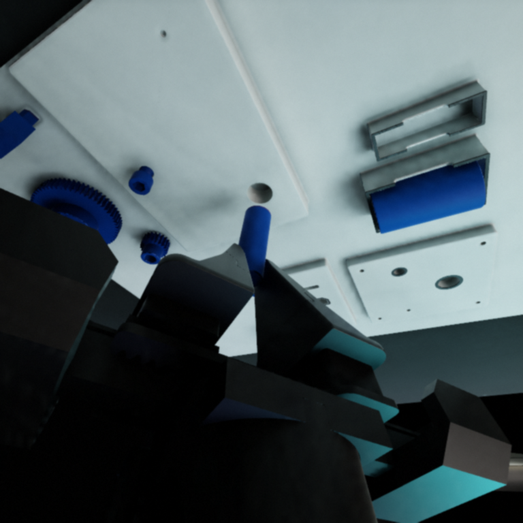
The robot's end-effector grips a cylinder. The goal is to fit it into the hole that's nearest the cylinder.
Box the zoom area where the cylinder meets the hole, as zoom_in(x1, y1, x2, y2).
zoom_in(210, 160, 330, 280)
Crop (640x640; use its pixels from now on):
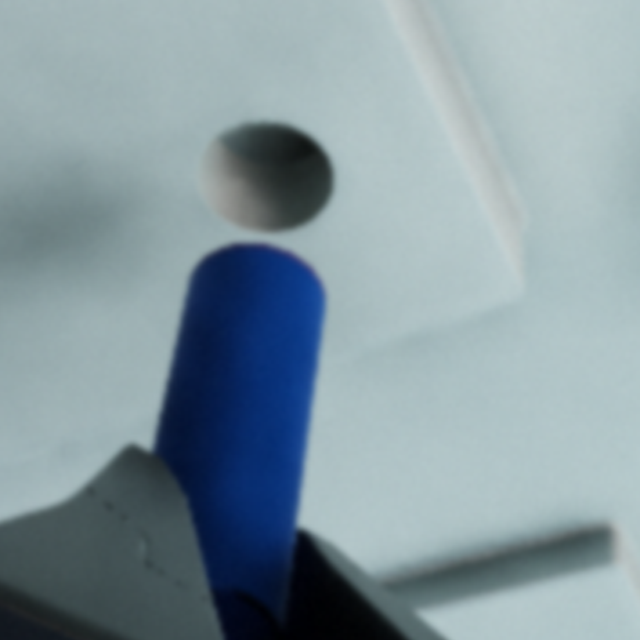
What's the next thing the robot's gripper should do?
Swing the cylinder's back end 3° to the right, pivoting on its leading end. Then slide it straight in.
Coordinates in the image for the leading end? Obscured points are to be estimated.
[257, 294]
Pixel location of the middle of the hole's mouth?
[265, 179]
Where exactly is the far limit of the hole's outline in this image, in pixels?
[260, 232]
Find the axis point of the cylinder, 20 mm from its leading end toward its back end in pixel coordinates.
[235, 418]
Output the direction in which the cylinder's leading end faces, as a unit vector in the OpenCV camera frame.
[0.11, -0.76, 0.64]
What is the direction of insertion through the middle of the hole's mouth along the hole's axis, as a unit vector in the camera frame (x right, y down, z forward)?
[0.06, -0.77, 0.63]
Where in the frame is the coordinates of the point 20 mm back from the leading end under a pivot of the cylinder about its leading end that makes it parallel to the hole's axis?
[245, 421]
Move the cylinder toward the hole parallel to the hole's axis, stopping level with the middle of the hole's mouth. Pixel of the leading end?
[268, 178]
